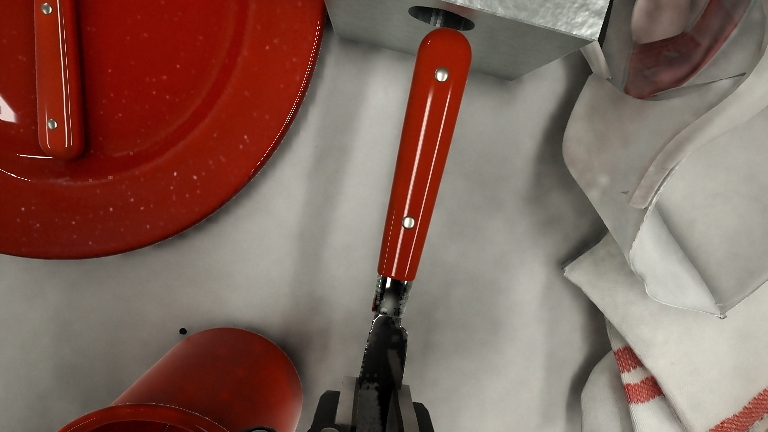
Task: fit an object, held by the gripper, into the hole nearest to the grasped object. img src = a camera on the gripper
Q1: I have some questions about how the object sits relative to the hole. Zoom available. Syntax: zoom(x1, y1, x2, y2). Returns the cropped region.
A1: zoom(290, 0, 600, 310)
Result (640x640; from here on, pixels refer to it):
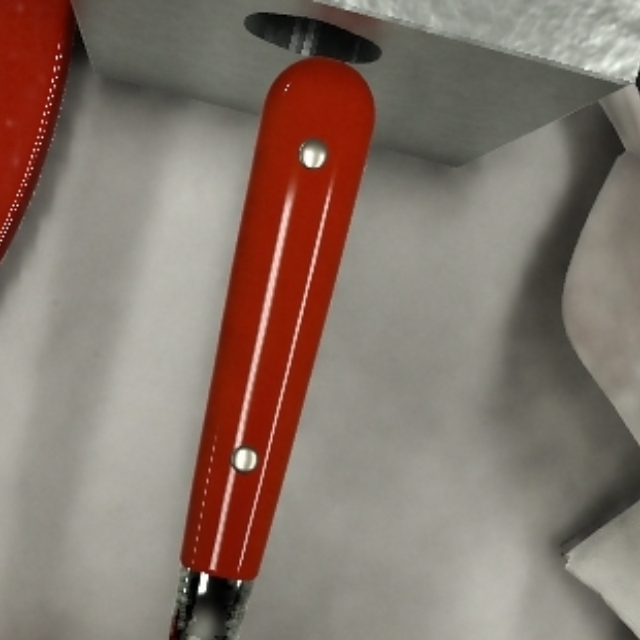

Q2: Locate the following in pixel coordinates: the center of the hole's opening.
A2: (312, 39)

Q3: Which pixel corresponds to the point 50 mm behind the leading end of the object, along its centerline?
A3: (263, 359)

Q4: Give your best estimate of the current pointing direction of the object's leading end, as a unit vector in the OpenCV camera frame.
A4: [0.21, -0.97, -0.10]

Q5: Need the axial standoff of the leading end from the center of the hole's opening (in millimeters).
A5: 2.5 mm

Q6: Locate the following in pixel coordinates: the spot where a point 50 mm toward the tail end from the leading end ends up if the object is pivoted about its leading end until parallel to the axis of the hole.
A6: (256, 357)

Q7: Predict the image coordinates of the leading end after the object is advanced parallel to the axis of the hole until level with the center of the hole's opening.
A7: (335, 44)

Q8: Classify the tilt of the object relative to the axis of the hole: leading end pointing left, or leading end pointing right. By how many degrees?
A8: left, 1.3°

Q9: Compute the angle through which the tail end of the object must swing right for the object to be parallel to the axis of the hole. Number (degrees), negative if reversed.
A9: -1.3

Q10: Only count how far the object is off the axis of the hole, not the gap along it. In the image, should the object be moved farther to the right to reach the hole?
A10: No

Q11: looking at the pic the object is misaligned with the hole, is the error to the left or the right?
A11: to the right

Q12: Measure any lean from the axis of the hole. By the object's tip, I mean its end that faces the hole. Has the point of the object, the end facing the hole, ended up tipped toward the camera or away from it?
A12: Away from it

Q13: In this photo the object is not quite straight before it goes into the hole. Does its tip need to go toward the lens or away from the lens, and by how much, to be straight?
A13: Toward the lens, 3.7°
